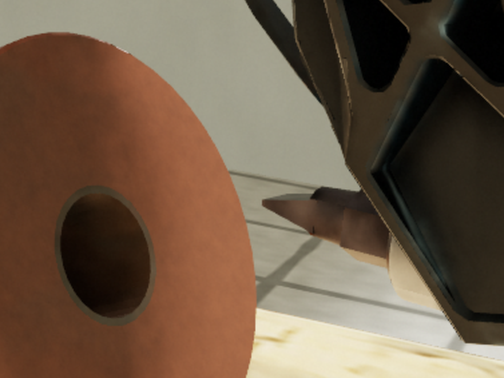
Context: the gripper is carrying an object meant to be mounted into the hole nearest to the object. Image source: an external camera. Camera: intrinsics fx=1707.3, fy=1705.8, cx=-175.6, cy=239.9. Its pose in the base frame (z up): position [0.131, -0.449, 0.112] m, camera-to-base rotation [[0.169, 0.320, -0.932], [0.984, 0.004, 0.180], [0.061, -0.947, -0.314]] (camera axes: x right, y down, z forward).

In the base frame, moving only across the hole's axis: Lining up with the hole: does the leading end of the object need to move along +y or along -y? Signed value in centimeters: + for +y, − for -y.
0.13
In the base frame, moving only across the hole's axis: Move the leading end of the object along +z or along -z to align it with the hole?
-z
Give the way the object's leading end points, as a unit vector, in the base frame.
[-0.86, -0.51, -0.05]
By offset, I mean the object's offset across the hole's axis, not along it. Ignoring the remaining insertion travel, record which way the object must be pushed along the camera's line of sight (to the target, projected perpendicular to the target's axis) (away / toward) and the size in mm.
Away, 1.1 mm
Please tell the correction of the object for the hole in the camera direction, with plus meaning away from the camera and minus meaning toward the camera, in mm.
+1.1 mm
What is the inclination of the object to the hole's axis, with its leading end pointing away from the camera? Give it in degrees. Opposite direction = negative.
-1
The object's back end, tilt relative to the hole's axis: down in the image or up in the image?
Down
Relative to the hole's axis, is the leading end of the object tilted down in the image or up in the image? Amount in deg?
Up, 25°
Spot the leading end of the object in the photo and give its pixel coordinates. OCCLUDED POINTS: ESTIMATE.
(274, 199)
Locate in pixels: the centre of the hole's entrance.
(106, 255)
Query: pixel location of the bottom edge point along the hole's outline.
(122, 317)
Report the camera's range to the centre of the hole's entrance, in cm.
18.5 cm
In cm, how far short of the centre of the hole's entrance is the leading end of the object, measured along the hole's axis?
2.36 cm
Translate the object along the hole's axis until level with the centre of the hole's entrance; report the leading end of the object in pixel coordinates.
(96, 246)
